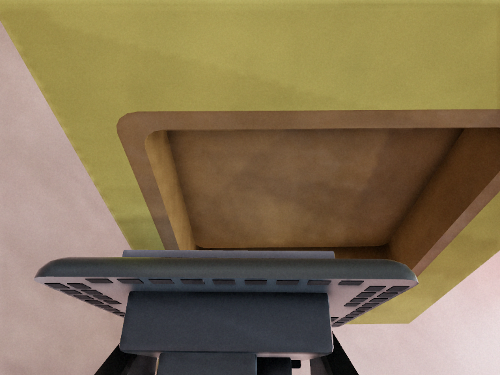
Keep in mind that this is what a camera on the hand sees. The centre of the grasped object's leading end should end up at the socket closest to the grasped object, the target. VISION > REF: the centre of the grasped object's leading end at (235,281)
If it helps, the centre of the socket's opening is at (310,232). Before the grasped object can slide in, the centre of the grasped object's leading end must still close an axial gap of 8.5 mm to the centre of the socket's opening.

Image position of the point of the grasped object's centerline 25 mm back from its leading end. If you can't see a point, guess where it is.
(232,369)

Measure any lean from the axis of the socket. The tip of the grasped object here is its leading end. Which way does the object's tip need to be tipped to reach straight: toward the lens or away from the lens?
Away from the lens, by 9.4°.

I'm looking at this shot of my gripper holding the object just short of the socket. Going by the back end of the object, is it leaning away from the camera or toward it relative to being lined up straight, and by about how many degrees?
Away from the camera, 9.4°

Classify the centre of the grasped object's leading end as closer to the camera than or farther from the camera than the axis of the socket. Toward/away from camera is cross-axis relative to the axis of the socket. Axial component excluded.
Farther

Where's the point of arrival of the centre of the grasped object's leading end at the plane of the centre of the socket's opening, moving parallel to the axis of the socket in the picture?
(235,257)

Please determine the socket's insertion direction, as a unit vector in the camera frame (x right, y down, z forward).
[-0.01, -0.78, 0.63]

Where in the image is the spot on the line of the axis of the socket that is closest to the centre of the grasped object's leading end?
(314,258)

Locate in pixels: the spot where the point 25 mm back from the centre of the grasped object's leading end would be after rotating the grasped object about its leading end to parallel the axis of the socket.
(233,368)

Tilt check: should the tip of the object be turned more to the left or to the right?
left

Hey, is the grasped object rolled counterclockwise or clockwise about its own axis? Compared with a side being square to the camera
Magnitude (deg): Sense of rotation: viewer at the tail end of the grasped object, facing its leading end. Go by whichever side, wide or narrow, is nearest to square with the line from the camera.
Counterclockwise, 3.4 degrees

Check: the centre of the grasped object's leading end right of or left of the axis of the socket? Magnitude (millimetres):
Left, 24.6 mm

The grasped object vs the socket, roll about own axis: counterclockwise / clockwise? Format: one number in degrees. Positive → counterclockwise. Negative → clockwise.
+1.0

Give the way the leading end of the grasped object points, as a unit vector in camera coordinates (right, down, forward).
[0.01, -0.87, 0.49]
